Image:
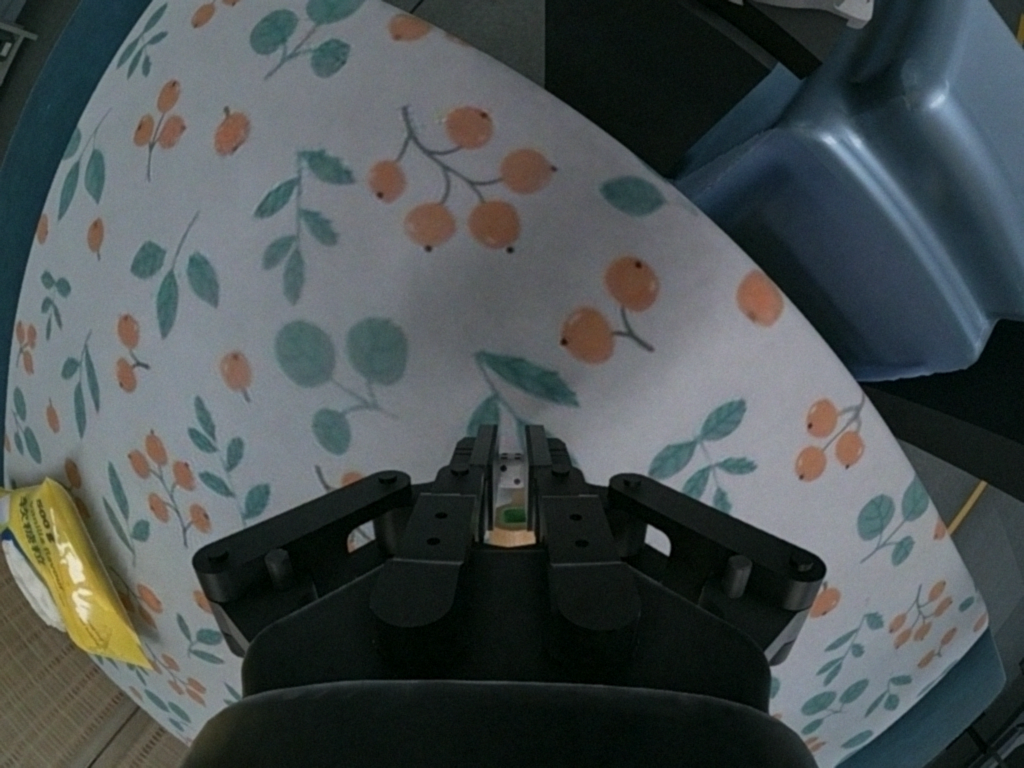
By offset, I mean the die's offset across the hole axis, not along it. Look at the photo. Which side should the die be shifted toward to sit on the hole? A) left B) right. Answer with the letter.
B
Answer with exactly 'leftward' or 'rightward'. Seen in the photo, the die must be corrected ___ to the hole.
rightward
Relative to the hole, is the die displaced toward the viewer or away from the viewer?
Toward the viewer
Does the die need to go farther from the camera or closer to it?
Farther from the camera, by 5 mm.
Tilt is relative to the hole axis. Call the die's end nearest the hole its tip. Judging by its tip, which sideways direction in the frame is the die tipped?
Left
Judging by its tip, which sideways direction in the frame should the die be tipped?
Right
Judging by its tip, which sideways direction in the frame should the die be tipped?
Right
